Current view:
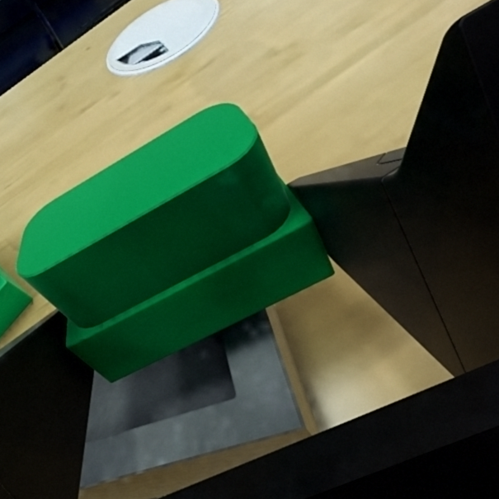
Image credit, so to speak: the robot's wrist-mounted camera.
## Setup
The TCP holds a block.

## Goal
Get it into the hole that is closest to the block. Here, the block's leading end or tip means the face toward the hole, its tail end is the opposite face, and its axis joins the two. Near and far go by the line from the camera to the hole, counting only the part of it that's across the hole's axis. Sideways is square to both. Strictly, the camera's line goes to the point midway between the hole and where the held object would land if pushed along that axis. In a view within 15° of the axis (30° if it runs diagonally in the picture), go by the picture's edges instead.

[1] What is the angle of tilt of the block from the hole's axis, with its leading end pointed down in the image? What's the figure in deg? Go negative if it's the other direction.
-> +3
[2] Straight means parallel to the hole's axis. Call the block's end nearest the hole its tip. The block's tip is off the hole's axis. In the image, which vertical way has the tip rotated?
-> Down
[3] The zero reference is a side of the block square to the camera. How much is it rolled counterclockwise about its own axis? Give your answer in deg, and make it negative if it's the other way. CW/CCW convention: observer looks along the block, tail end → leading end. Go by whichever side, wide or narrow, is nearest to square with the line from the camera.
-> -14
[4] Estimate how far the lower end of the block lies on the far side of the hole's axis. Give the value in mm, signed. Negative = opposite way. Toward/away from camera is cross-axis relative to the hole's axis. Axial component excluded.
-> -9
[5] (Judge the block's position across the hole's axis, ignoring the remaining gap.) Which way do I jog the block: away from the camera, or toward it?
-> away
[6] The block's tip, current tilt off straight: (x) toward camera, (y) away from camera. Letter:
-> x
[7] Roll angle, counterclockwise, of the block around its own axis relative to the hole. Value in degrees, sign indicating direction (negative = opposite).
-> +6
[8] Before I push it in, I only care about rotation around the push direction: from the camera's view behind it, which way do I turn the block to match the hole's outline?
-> Clockwise
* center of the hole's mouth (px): (121, 373)
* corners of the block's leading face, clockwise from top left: (106, 299), (285, 203), (336, 274), (109, 384)
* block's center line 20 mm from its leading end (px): (167, 241)
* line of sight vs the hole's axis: 36°
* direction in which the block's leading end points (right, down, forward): [0.49, 0.66, 0.57]
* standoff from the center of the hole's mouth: 9 mm
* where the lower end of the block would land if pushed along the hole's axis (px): (213, 302)
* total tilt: 11°
